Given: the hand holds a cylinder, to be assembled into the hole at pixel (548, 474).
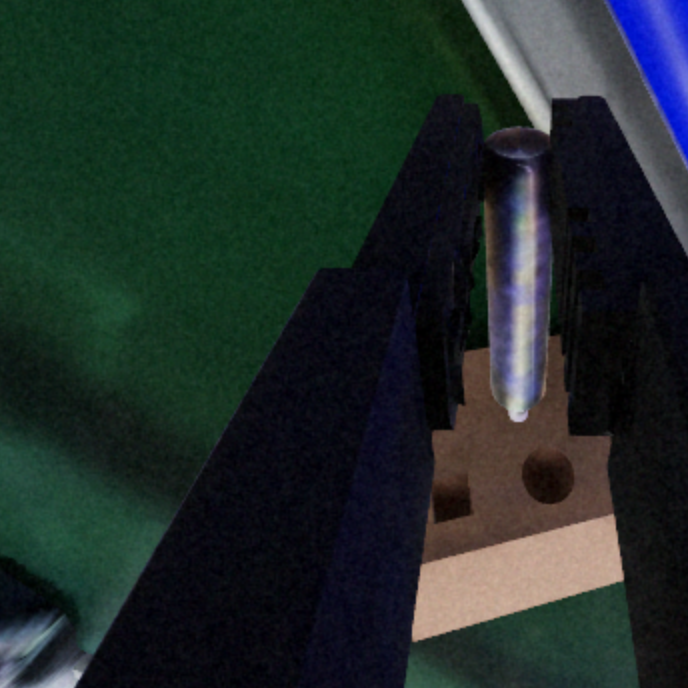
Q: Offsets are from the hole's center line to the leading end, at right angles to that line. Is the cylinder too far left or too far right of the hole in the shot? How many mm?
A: Left, 7.5 mm

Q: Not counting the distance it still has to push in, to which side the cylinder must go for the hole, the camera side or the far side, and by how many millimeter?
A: To the far side, 4.6 mm.

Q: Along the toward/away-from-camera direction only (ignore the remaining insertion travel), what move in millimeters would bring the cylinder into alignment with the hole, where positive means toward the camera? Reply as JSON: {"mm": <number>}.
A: {"mm": -4.6}
